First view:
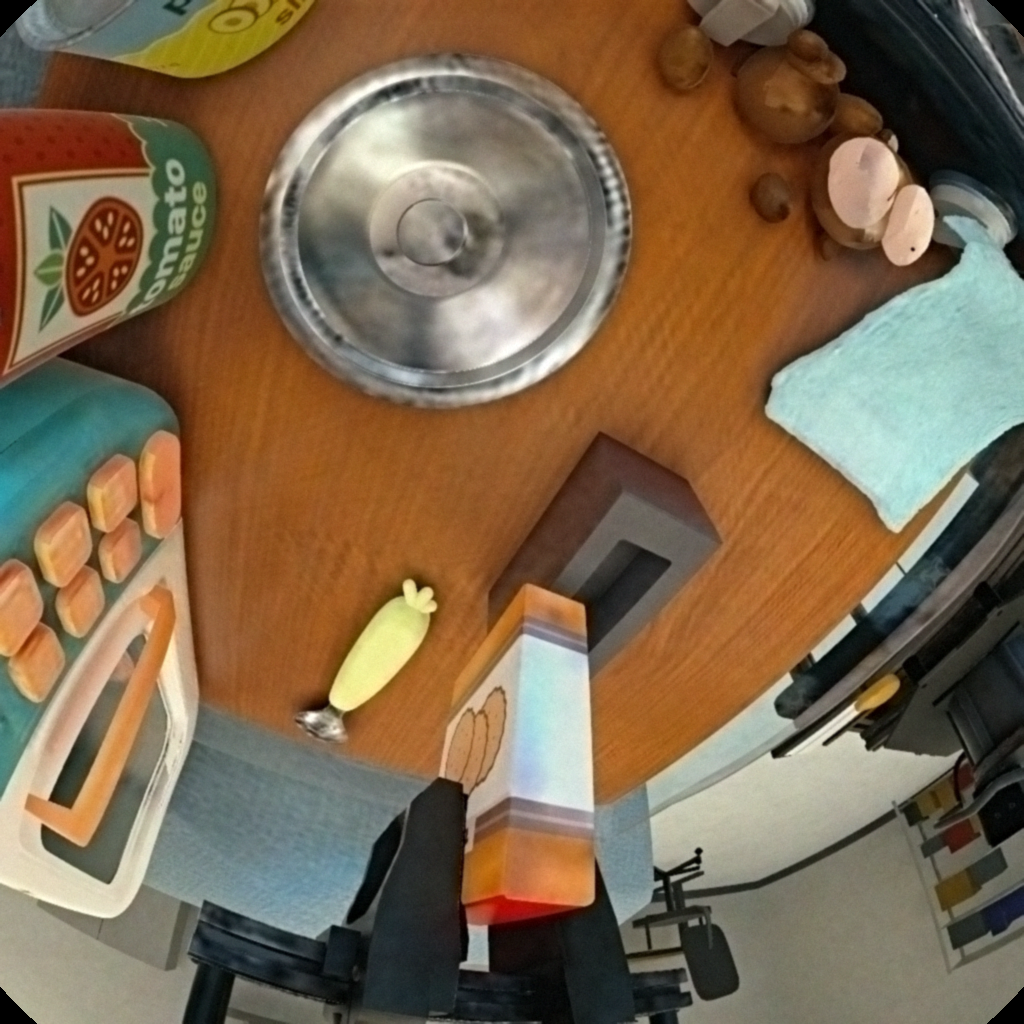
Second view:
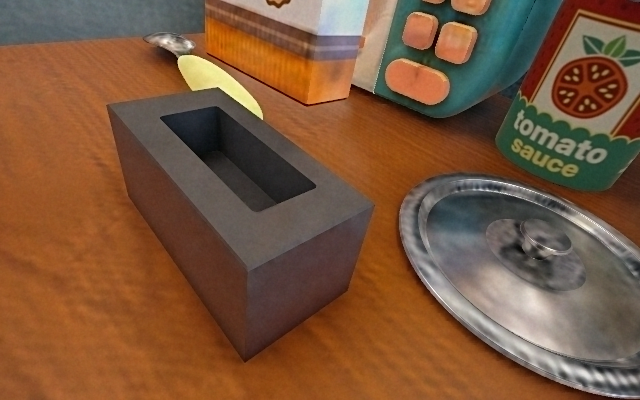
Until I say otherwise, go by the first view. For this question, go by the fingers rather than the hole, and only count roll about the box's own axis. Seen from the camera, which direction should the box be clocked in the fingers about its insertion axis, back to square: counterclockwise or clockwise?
clockwise

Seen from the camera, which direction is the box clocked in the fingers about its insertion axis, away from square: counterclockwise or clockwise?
counterclockwise

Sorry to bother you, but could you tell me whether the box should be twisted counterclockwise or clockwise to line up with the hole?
Clockwise

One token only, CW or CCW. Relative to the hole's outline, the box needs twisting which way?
CW

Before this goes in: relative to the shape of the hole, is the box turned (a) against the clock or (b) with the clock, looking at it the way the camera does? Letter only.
a

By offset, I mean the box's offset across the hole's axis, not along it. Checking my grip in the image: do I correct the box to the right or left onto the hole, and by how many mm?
Right, 24.4 mm

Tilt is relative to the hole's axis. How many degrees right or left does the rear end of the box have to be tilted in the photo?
4.4° right.

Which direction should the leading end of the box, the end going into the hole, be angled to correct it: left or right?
left

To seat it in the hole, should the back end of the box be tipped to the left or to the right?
right
